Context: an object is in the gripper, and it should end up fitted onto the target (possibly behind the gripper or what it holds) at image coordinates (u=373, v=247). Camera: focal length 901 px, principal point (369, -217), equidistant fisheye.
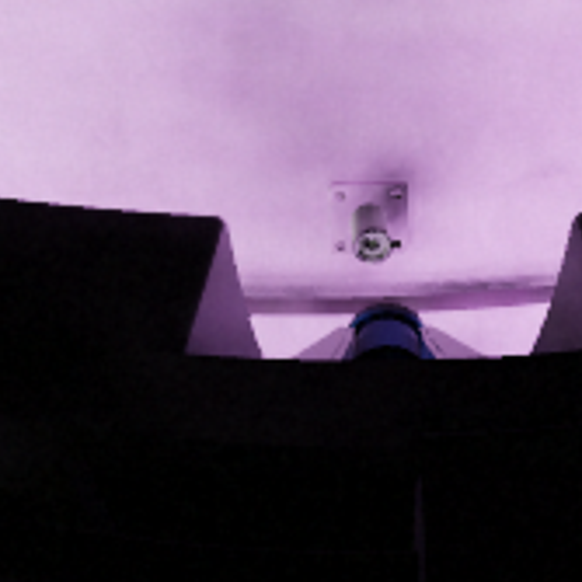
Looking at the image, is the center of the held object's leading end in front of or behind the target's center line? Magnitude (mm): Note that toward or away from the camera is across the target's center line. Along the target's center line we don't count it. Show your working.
Leading end at (386, 333), target at (373, 247)
Gap along the axis ≈ 26.4 mm
Pushed straight on, it lands at (377, 274)
Its miss has a component of 27.8 px away from the viewer
Scale that way ≈ 4.22 px/mm
Offset = 27.8 / 4.22 = 6.6 mm
=> Behind, 6.6 mm

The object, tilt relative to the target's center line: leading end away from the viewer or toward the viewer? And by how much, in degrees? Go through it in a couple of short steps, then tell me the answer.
Leading end at (386, 333)
10 mm back along its center line: (387, 362)
If it were straight, that would be at (390, 360)
The difference has a component of 1.5 px away from the viewer
At about 4.71 px/mm, that's 1.5 / 4.71 = 0.3 mm
Its back end leans asin(0.3 / 10) = 2° that way, so its leading end points toward the viewer
=> Toward, 2°

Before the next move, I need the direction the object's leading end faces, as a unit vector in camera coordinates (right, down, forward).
[0.01, 0.06, 1.00]

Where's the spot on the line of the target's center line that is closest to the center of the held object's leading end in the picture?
(381, 303)
